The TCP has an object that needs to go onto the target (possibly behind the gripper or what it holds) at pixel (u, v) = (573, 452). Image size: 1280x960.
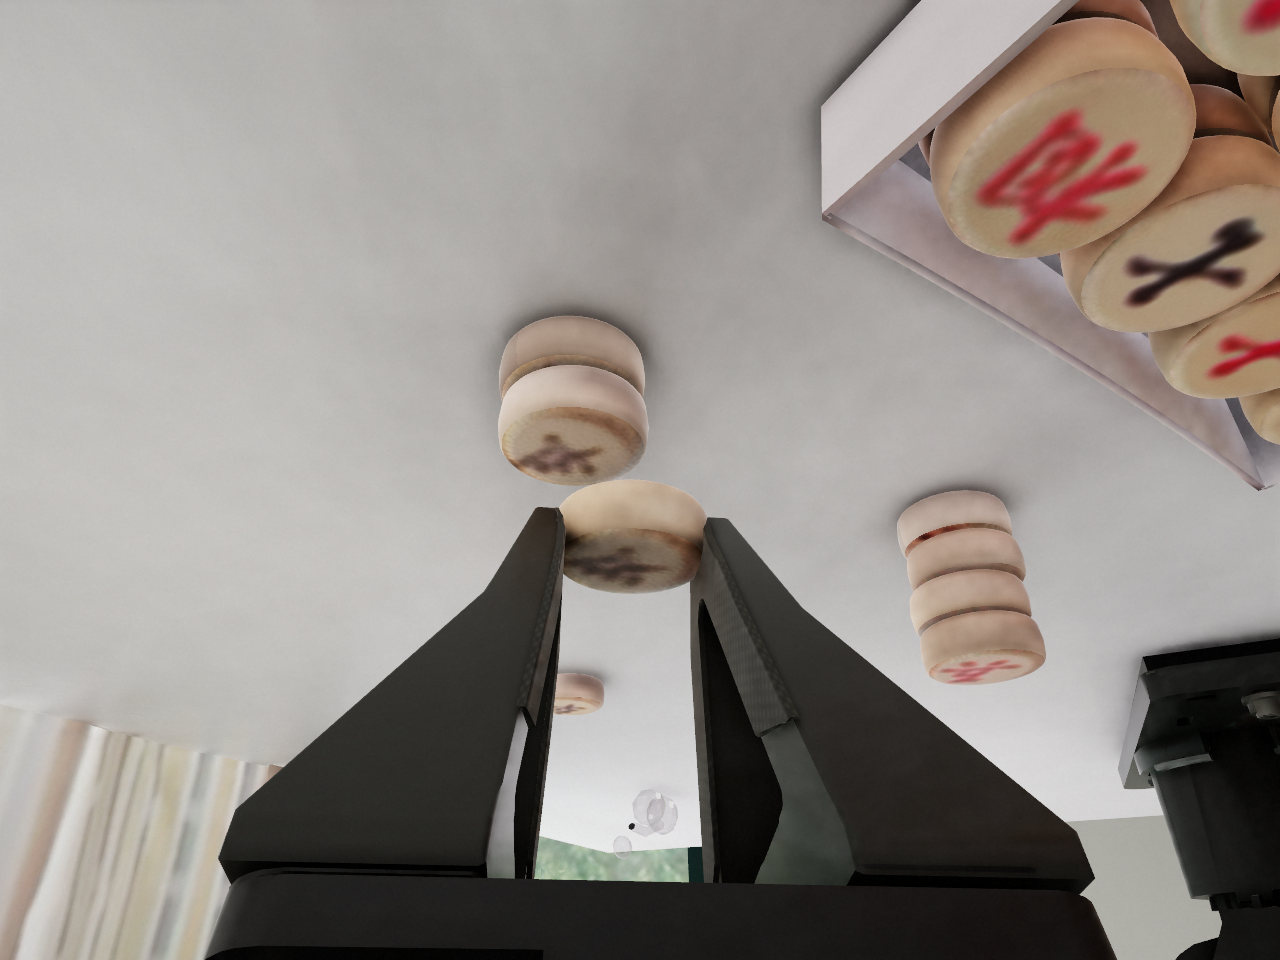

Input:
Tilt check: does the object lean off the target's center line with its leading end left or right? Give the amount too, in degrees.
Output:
right, 1°
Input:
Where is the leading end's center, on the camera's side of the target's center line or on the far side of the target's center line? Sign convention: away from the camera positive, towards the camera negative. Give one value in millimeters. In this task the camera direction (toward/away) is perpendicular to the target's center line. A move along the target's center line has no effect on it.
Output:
3.4
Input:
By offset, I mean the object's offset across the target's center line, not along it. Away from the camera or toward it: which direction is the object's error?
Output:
Away from the camera.
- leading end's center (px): [631, 514]
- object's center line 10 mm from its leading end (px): [630, 566]
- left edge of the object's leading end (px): [556, 511]
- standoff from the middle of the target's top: 10.5 mm
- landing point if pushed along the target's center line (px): [631, 463]
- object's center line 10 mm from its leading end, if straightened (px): [631, 566]
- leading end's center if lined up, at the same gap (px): [571, 503]
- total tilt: 1°
